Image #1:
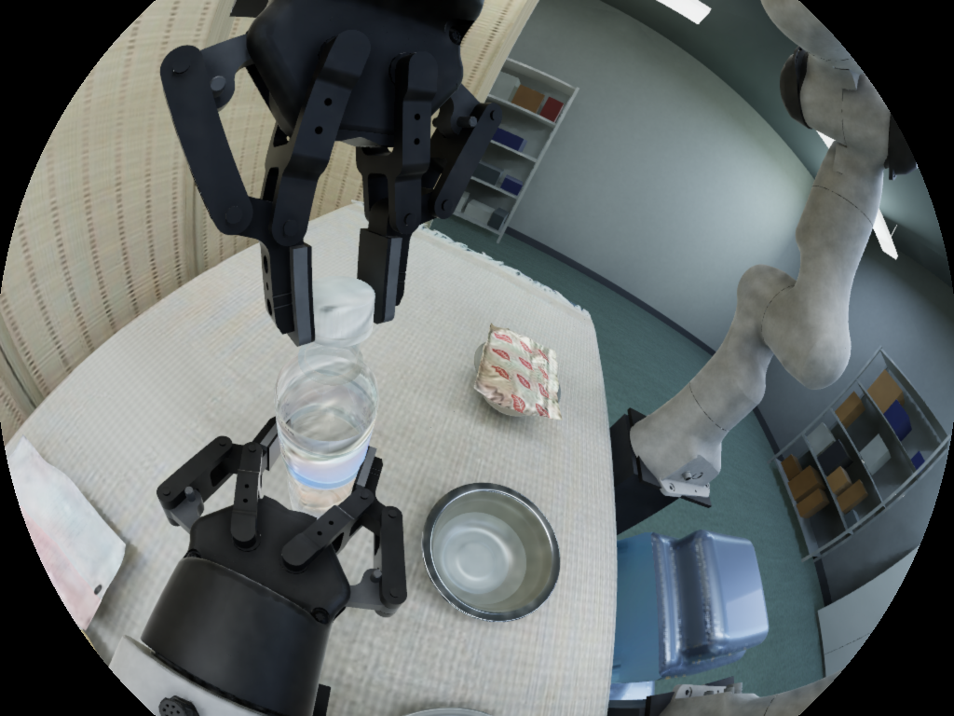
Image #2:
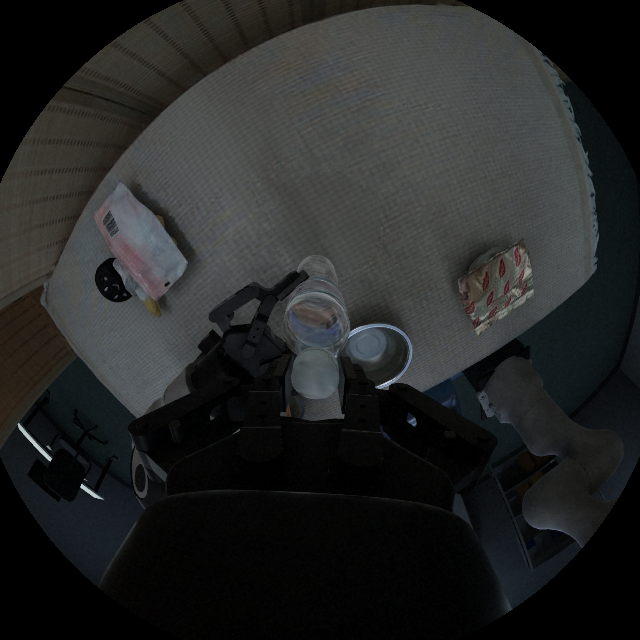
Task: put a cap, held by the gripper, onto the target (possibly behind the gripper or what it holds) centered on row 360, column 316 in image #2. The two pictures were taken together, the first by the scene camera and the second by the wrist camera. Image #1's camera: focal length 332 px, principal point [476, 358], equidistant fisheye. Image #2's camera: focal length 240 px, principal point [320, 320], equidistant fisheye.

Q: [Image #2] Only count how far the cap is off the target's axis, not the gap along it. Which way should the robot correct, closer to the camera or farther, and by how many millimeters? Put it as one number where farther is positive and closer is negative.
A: -2.1 mm

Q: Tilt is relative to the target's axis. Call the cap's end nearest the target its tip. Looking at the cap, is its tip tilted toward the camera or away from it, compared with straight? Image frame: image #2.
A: away

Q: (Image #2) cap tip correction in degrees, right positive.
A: -2.5

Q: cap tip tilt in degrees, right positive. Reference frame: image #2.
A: 2.5
